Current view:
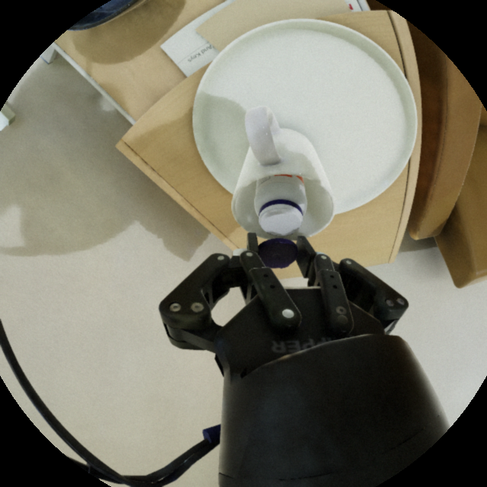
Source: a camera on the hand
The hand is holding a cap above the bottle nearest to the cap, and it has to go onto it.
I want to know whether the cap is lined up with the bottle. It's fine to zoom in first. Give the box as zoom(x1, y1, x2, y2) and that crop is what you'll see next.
zoom(240, 190, 340, 290)
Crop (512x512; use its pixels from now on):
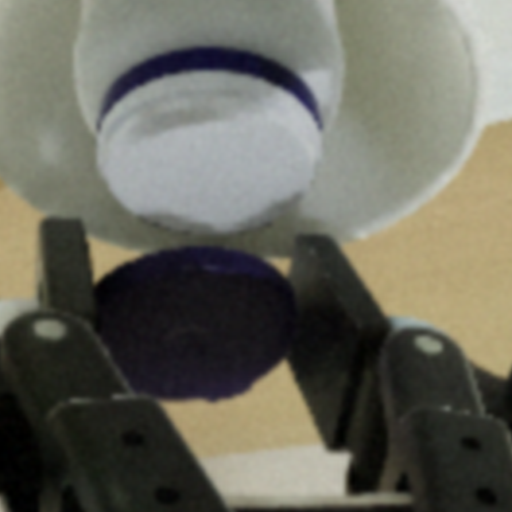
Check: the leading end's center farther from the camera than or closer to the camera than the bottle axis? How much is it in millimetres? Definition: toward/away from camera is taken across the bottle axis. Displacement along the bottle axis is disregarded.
Farther, 17.9 mm
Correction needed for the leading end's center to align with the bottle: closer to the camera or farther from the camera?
Closer
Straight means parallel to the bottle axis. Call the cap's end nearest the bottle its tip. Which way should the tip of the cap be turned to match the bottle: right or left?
Right
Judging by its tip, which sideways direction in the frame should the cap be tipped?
Right
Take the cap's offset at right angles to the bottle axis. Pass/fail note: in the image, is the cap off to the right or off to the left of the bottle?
Off to the left
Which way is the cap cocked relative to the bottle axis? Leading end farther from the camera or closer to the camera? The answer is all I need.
Farther
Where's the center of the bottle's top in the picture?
[209, 176]
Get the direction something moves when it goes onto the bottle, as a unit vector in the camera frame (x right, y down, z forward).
[0.11, -0.86, 0.51]
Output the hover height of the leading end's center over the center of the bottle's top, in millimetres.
17.6 mm
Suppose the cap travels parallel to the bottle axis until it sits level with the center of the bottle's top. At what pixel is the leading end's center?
[190, 235]
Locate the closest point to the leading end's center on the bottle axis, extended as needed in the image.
[209, 267]
